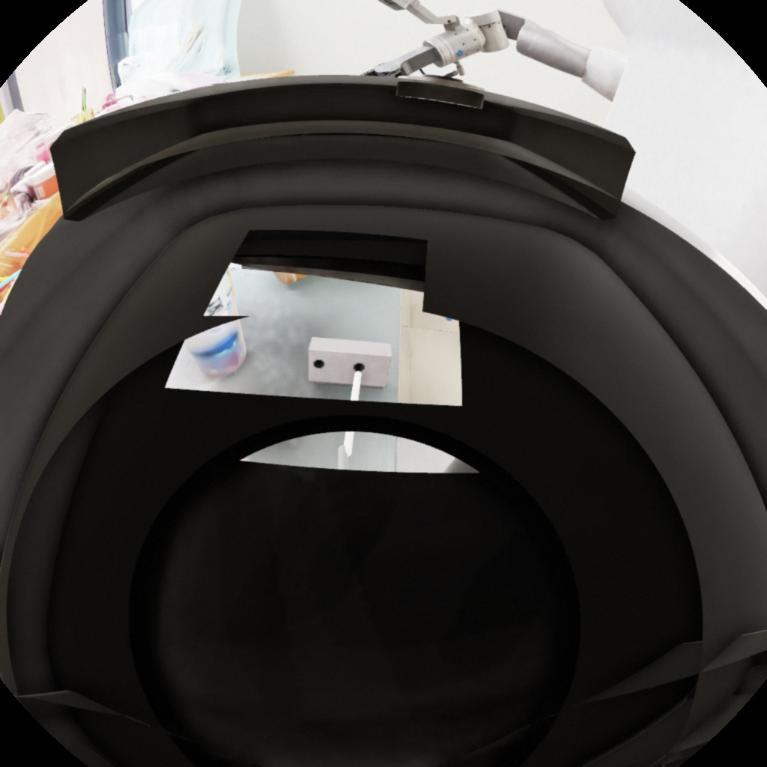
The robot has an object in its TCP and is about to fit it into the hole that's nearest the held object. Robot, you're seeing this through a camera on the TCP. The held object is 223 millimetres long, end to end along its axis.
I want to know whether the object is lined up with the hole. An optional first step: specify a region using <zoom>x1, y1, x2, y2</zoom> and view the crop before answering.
<zoom>300, 310, 400, 410</zoom>
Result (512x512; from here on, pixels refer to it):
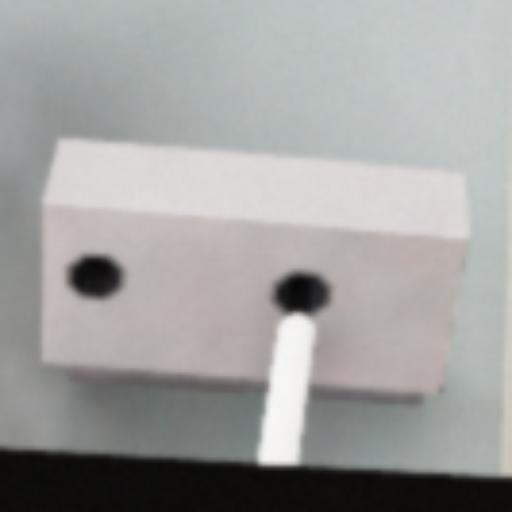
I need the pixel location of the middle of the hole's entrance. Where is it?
(301, 294)
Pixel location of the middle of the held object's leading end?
(297, 321)
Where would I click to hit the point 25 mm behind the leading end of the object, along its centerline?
(292, 418)
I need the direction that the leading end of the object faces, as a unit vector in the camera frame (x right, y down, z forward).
[-0.03, -0.64, 0.77]
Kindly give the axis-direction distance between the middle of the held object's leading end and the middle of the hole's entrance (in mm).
7.9 mm
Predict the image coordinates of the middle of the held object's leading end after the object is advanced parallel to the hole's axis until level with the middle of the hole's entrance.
(298, 294)
